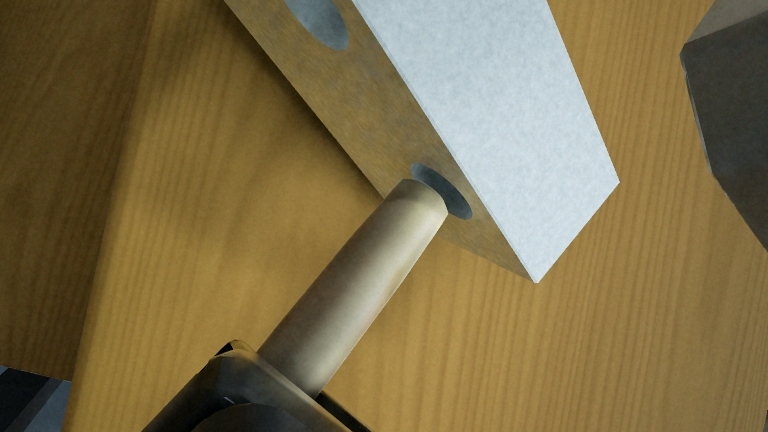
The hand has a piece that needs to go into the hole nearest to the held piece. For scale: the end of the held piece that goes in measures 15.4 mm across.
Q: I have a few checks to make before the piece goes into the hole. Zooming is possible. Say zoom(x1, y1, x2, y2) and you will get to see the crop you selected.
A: zoom(250, 80, 530, 360)
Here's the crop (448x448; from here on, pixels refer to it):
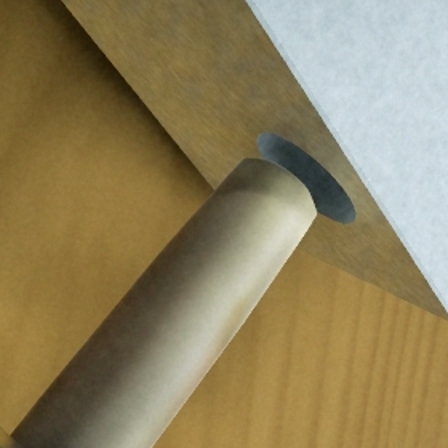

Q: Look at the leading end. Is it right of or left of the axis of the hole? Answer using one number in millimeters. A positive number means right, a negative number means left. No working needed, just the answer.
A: -2.1

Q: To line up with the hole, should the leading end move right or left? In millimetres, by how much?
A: Right, 2.1 mm

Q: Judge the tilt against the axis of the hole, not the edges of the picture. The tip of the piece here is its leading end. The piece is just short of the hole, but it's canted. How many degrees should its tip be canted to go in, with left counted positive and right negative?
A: -4°

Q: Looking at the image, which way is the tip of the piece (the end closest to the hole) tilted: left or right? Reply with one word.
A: left

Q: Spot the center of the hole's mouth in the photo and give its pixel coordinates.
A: x=305, y=179

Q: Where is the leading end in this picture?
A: x=286, y=178

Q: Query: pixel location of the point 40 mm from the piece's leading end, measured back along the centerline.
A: x=112, y=401

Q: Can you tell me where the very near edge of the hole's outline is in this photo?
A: x=320, y=163

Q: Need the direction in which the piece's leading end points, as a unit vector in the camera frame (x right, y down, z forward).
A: [0.61, -0.76, 0.21]

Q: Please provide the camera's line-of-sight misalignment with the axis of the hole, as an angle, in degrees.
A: 72°

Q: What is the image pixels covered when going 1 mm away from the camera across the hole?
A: 2.1

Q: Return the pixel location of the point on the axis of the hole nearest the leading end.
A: x=296, y=188

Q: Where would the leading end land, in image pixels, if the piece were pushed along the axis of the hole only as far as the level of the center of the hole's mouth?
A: x=294, y=169
